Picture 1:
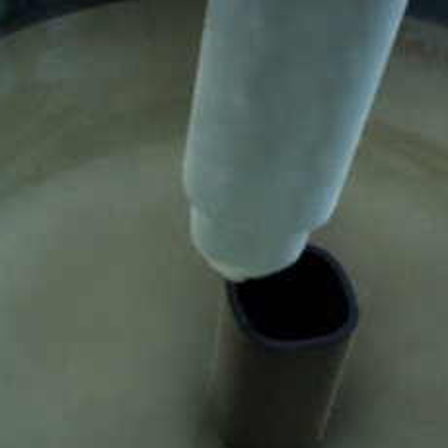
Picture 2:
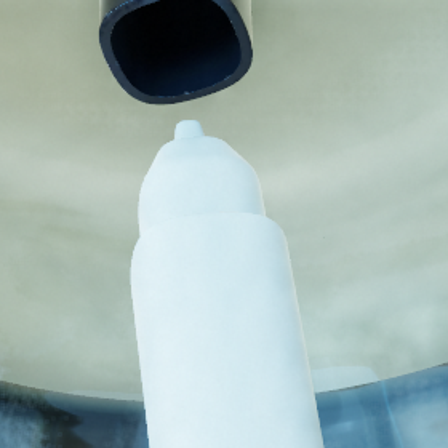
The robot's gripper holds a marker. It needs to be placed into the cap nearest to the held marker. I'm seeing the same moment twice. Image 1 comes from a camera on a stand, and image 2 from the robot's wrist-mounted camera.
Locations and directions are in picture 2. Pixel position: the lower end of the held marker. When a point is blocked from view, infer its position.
(187, 126)
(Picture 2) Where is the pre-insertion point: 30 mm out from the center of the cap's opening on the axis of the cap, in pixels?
(178, 224)
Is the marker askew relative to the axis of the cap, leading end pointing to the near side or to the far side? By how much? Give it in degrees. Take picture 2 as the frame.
Far side, 2°
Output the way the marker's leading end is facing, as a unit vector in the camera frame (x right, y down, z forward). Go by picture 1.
[0.00, 0.59, 0.80]
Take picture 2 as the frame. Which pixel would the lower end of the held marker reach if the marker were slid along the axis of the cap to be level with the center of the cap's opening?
(186, 97)
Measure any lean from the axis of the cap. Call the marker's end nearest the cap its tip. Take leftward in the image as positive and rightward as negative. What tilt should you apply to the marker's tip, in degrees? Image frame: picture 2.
-5°
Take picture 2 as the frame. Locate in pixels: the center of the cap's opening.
(176, 47)
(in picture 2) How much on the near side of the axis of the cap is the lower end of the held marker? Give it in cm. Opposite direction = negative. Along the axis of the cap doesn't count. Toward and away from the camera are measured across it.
-0.8
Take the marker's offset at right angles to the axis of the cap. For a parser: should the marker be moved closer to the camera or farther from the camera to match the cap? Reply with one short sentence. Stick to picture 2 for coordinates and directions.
It should be moved closer to the camera.
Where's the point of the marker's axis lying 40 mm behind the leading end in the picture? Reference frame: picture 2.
(222, 364)
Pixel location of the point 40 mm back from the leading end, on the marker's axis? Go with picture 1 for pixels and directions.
(280, 86)
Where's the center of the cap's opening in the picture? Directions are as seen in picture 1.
(291, 294)
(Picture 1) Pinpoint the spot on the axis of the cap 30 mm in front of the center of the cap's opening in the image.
(322, 154)
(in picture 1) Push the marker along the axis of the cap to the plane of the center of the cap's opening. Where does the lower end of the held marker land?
(232, 295)
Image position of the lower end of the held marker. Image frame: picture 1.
(235, 274)
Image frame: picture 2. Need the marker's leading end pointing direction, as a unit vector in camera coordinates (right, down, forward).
[-0.03, -0.78, 0.62]
